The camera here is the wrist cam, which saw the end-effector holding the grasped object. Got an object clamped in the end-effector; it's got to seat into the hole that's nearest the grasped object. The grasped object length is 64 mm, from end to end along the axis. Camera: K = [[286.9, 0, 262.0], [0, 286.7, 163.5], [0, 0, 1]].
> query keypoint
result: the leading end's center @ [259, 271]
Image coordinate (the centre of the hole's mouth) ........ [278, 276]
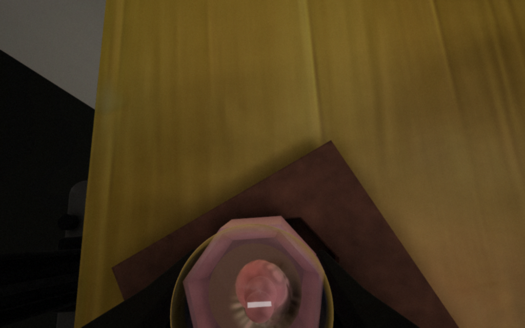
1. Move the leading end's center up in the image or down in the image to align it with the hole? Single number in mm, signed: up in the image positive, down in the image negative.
-2.4
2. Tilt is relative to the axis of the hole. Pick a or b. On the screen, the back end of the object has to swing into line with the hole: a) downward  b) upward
b
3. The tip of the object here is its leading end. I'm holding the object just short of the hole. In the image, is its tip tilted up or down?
Up
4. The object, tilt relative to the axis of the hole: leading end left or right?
left
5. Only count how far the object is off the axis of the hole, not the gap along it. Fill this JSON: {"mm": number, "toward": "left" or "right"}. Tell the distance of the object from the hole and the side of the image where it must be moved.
{"mm": 7.7, "toward": "right"}
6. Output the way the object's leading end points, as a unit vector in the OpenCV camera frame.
[0.02, 0.20, 0.98]
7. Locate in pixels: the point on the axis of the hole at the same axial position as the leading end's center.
[278, 277]
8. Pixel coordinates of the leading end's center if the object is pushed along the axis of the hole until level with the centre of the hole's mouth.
[260, 270]
